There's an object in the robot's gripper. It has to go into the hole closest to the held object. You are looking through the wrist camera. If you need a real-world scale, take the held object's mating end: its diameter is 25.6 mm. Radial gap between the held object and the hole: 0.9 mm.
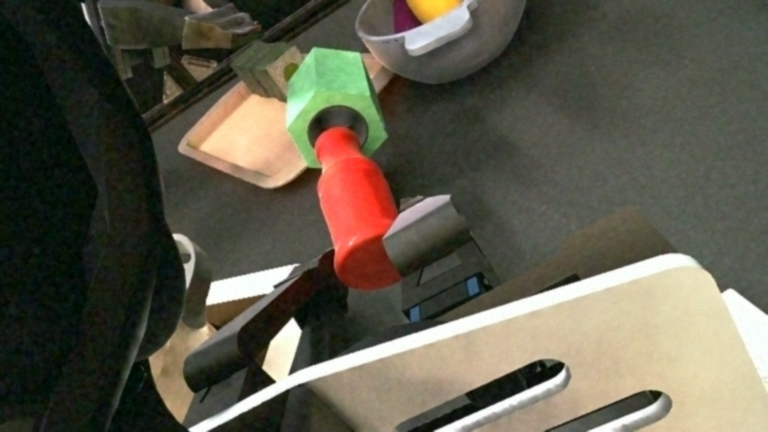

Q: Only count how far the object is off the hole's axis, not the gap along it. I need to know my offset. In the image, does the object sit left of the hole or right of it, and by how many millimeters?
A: Left of it, 1 mm

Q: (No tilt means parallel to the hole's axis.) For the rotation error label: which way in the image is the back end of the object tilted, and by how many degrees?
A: Right, 8°

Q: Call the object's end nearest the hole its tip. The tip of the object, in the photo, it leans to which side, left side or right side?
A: left

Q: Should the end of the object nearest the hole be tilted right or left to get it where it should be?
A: right

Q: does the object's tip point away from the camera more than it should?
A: no

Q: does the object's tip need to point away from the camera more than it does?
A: yes

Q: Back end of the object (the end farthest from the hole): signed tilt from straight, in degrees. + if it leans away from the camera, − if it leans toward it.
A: 5°
